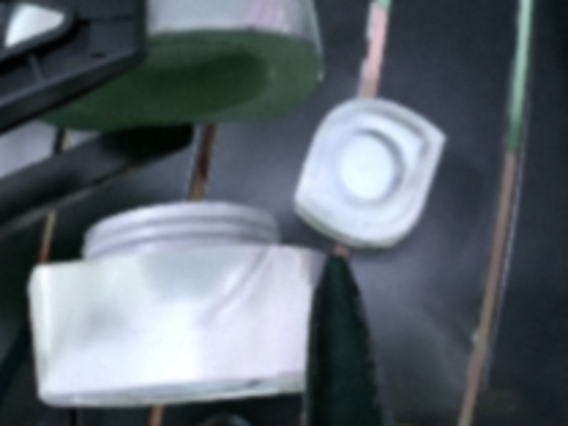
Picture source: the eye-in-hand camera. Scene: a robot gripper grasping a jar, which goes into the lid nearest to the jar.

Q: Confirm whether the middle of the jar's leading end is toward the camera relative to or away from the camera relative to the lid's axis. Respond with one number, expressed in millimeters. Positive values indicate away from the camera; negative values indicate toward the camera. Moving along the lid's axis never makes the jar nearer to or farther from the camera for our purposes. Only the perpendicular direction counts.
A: +11
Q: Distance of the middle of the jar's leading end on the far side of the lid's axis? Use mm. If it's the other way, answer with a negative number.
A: +11
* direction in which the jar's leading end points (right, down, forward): [-0.08, -0.98, 0.18]
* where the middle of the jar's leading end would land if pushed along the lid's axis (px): [170, 108]
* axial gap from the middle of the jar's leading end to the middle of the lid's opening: 24 mm
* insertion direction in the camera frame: [-0.09, -0.99, 0.06]
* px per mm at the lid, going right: 5.7
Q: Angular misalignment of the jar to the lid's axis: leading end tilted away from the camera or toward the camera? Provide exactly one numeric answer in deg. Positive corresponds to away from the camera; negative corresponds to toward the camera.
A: +7
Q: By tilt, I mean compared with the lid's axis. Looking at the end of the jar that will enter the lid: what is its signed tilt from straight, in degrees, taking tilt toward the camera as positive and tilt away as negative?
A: -7°
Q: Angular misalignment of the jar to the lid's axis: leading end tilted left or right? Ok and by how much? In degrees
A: 0°
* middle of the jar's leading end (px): [180, 233]
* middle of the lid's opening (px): [167, 88]
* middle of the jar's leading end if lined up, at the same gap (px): [178, 222]
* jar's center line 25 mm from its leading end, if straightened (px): [192, 368]
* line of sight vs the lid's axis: 70°
